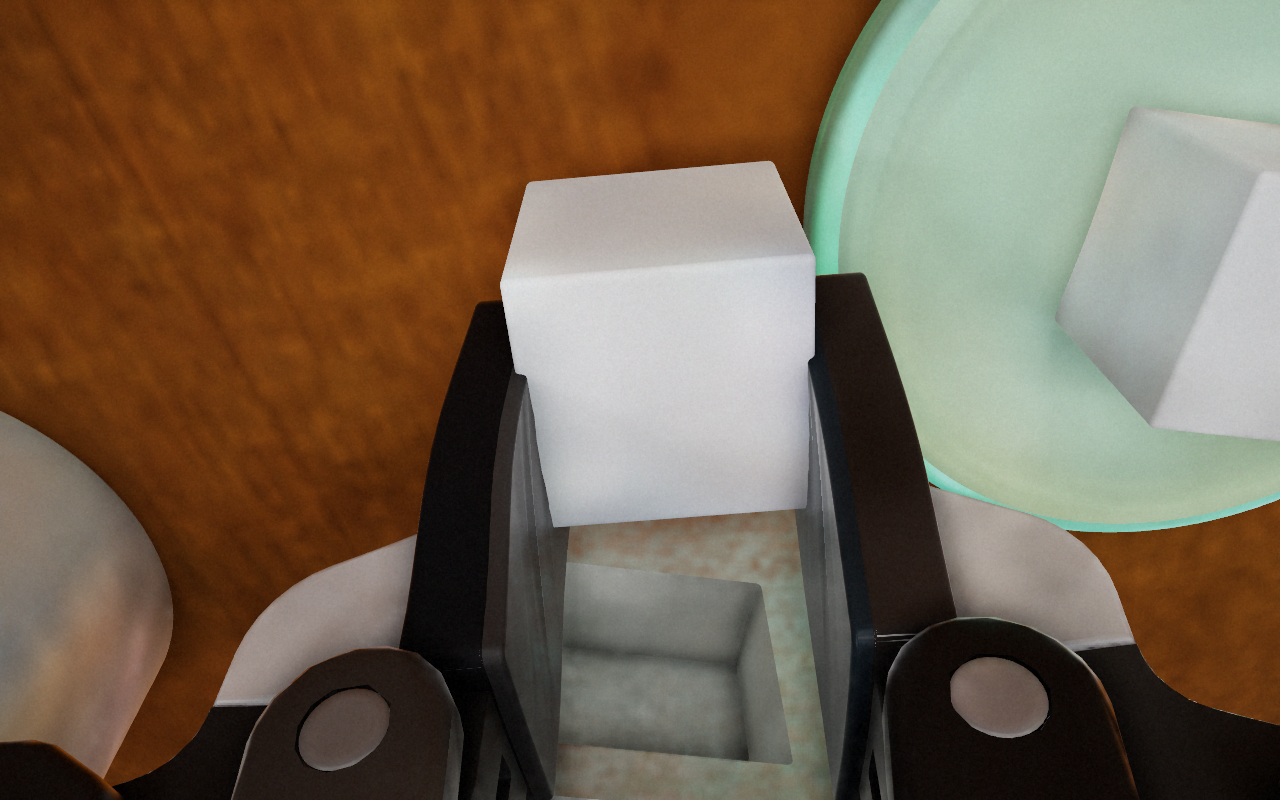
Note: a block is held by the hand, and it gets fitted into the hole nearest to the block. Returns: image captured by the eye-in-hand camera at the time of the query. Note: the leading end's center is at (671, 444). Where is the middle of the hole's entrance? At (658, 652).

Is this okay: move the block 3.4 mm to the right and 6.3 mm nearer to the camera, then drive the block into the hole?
No. Swing the block's back end 14° to the right and 2° further from the camera, pivoting on its leading end. Then make that move, and slide it straight in.
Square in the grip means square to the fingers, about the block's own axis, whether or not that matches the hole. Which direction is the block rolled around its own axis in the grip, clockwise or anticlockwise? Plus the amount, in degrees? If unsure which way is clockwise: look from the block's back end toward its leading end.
2° anticlockwise
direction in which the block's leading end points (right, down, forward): [0.09, 0.85, 0.52]
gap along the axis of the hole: 21.8 mm
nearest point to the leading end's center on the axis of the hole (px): (697, 488)
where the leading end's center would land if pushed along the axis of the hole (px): (637, 605)
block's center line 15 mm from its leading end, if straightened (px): (700, 310)
